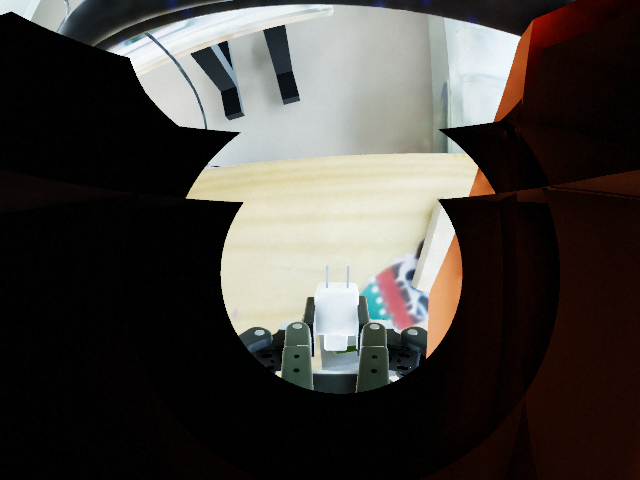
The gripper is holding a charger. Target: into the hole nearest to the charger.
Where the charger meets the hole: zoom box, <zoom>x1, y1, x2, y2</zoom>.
<zoom>250, 280, 380, 410</zoom>
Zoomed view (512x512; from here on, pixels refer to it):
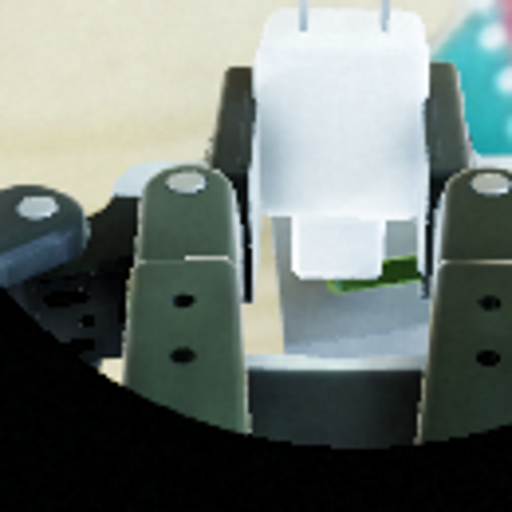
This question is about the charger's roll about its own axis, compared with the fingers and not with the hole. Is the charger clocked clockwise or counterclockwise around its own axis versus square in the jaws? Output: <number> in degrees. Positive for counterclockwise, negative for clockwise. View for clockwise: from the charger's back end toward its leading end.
-1
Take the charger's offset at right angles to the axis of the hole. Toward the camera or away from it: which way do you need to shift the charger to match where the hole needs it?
Away
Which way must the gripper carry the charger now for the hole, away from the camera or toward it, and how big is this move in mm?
Away from the camera, 6.0 mm.
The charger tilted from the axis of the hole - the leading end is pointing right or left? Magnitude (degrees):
left, 8 degrees
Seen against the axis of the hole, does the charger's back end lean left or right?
right
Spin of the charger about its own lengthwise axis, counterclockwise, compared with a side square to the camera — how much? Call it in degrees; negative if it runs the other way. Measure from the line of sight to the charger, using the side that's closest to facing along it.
-1
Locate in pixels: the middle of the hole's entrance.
x=378, y=273
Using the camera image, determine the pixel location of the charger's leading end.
x=336, y=270
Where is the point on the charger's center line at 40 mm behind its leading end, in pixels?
x=343, y=45
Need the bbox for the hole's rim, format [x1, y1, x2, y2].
[330, 255, 428, 292]
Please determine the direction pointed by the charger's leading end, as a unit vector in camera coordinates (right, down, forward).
[-0.01, 0.99, 0.12]
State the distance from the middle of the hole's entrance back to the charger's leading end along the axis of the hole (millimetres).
4.7 mm
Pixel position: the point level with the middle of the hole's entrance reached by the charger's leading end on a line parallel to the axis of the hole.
x=339, y=294
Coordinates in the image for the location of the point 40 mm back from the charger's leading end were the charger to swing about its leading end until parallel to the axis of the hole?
x=308, y=46
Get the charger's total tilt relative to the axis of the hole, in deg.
8 degrees
